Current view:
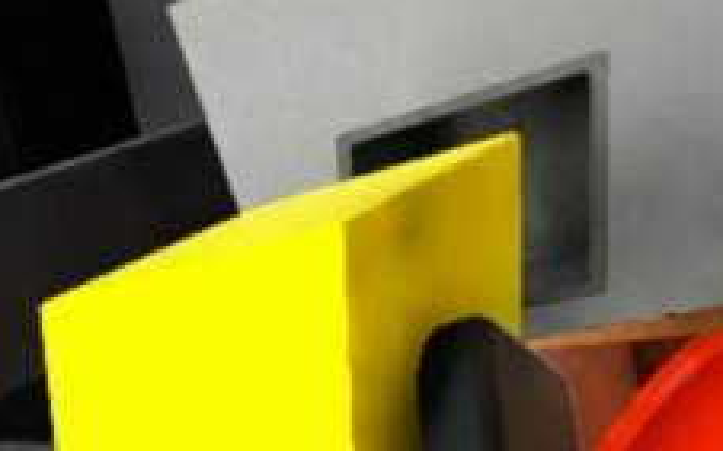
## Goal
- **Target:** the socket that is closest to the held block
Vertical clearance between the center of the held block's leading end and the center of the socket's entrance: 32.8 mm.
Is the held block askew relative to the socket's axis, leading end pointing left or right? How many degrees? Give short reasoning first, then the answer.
Leading end at (382,284)
30 mm back along its center line: (247,372)
If it were straight, that would be at (247,372)
The difference has a component of 0.0 px left
At about 8.25 px/mm, that's 0.0 / 8.25 = 0.0 mm
Its rear end leans asin(0.0 / 30) = 0° that way
So: 0 degrees
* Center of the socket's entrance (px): (464,210)
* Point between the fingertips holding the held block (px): (306,404)
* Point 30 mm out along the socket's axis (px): (367,270)
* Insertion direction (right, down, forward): [0.52, -0.24, 0.82]
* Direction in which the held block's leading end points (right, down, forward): [0.52, -0.24, 0.82]
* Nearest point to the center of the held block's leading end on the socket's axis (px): (357,277)
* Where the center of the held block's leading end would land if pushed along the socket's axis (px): (487,216)
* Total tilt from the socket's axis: 0 degrees
